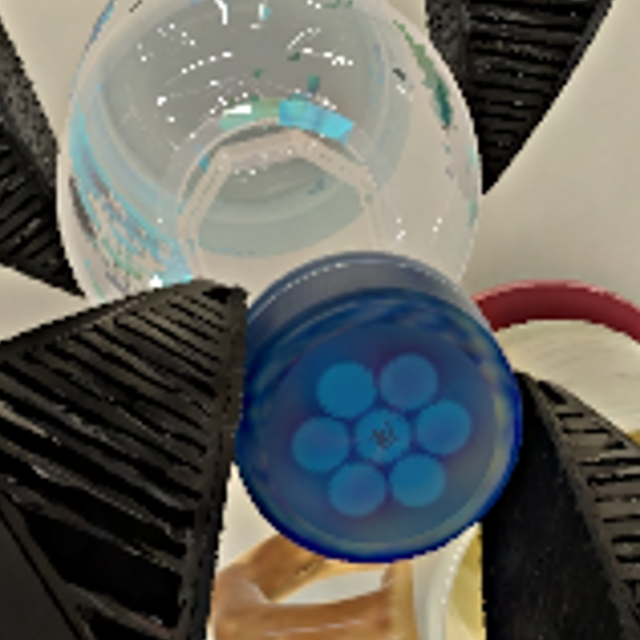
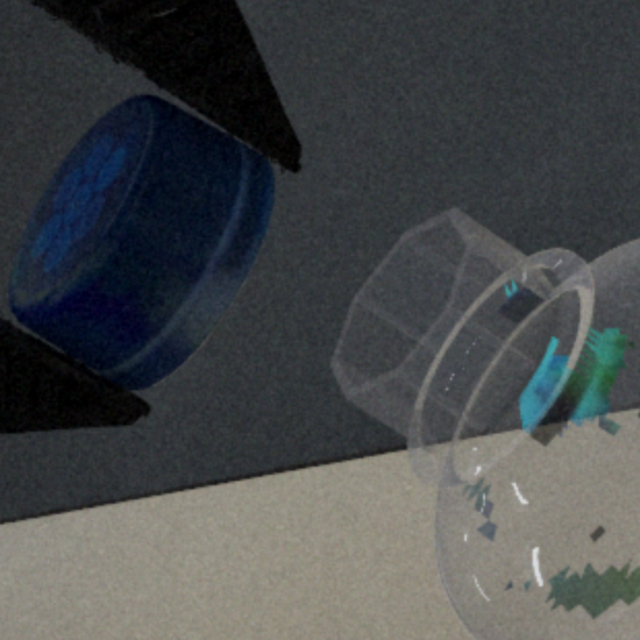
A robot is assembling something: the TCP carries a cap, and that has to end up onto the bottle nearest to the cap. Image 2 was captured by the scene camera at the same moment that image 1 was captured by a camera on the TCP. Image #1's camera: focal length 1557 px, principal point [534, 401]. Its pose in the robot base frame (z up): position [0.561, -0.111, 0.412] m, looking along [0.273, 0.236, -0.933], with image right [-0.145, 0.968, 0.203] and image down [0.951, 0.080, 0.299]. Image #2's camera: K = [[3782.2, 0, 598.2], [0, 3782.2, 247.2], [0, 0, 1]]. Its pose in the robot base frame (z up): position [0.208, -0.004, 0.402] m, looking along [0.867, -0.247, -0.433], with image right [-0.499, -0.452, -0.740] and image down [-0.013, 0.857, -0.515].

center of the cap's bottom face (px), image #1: [361, 384]
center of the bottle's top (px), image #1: [288, 249]
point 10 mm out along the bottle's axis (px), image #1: [293, 267]
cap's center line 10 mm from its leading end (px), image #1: [373, 414]
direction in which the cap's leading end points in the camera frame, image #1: [-0.23, -0.33, 0.92]
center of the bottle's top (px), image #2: [401, 302]
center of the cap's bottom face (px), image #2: [196, 273]
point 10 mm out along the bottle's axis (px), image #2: [334, 258]
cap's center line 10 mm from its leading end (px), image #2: [125, 231]
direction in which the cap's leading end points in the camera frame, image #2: [0.77, 0.49, 0.42]
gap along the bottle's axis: 0.0198 m
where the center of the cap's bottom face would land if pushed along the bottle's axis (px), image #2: [328, 359]
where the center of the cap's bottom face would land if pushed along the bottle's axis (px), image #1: [345, 338]
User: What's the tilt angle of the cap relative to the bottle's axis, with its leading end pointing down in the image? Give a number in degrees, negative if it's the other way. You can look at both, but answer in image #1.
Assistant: -2
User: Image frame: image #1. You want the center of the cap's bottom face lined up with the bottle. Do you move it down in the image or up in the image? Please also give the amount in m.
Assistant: 0.0115 m up
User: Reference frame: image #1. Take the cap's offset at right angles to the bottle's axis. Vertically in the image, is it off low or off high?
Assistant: Low
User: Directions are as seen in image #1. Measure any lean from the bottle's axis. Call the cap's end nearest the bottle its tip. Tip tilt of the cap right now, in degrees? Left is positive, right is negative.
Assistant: +2°
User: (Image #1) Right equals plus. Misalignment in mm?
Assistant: 6.5 mm
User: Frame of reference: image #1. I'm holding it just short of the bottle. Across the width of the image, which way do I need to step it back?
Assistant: To the left.
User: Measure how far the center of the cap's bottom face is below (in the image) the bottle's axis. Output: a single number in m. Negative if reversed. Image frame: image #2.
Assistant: 0.0102
